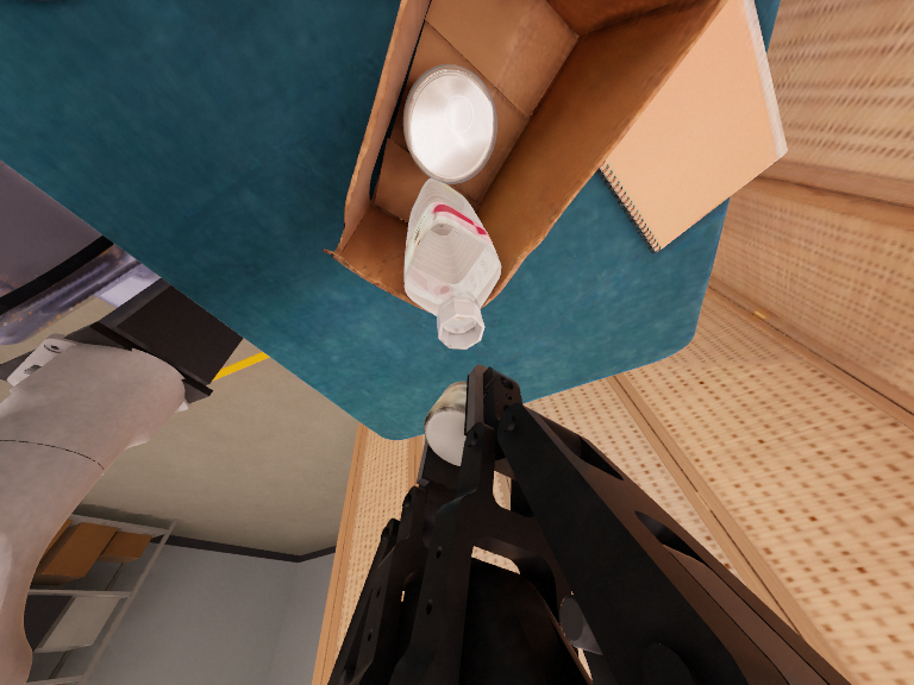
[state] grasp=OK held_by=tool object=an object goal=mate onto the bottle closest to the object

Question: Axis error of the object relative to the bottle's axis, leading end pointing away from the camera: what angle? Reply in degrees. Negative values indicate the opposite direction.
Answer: +25

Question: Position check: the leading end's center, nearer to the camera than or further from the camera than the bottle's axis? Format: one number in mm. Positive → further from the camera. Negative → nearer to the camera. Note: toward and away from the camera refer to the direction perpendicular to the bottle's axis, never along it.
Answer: +16.8

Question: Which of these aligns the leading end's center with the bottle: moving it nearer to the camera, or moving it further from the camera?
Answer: Nearer

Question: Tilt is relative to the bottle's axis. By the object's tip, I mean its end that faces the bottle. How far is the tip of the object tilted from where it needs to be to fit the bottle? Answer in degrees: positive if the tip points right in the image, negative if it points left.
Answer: +23°

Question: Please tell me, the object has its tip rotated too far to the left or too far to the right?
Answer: Too far to the right.

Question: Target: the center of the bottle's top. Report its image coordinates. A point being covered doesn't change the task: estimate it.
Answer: [461, 332]

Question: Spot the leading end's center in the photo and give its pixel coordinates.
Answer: [470, 410]

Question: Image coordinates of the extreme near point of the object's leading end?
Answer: [471, 381]

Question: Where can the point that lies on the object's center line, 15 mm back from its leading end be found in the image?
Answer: [460, 429]

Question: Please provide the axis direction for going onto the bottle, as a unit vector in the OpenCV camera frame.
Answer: [-0.11, -0.66, 0.74]

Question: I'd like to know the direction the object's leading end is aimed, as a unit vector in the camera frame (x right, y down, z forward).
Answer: [0.35, -0.34, 0.87]

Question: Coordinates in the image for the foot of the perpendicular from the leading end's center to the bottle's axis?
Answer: [472, 388]

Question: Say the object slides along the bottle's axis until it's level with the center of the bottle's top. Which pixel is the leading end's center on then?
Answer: [461, 354]

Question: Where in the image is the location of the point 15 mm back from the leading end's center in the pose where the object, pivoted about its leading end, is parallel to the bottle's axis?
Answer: [475, 438]

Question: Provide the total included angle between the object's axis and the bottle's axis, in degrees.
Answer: 34°
